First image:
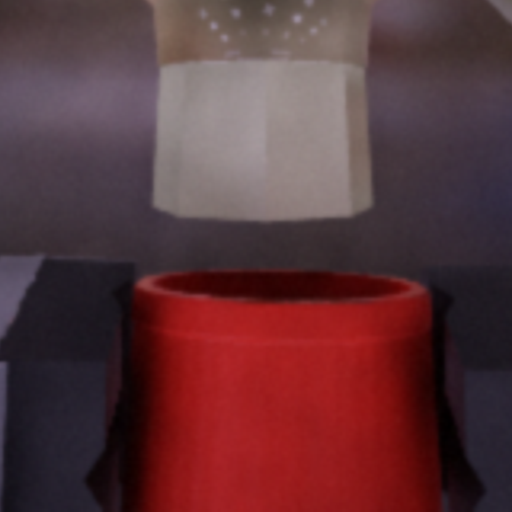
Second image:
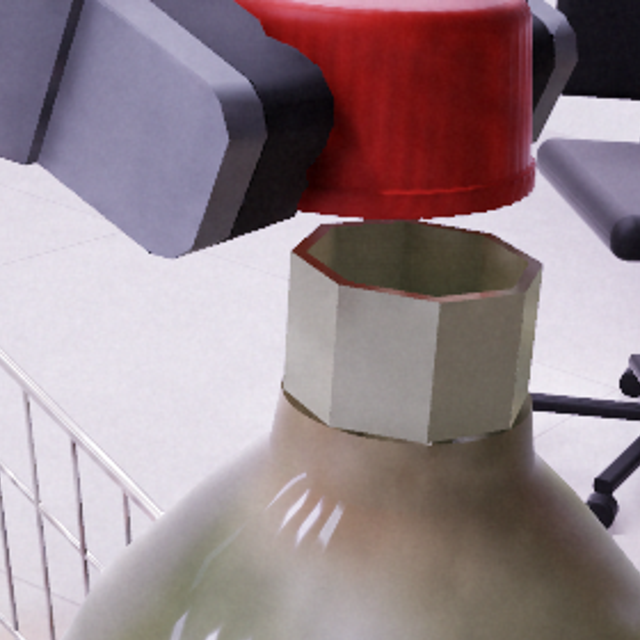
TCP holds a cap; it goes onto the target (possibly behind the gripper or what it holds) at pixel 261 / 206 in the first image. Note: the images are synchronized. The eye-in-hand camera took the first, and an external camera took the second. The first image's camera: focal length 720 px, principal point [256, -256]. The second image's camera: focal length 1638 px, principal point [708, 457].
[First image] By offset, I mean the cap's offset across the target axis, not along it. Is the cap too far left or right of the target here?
right
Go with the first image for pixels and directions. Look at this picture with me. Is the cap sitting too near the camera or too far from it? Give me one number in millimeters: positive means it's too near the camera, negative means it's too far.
+6.4 mm
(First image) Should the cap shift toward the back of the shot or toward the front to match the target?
Toward the back
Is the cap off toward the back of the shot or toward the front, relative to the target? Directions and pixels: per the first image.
Toward the front
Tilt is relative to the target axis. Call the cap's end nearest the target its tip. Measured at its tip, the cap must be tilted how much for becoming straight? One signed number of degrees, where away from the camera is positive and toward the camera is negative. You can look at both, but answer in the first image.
-4.5°
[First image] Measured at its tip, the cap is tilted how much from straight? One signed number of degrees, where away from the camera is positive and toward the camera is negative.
+4.5°
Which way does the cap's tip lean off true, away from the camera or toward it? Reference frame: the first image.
Away
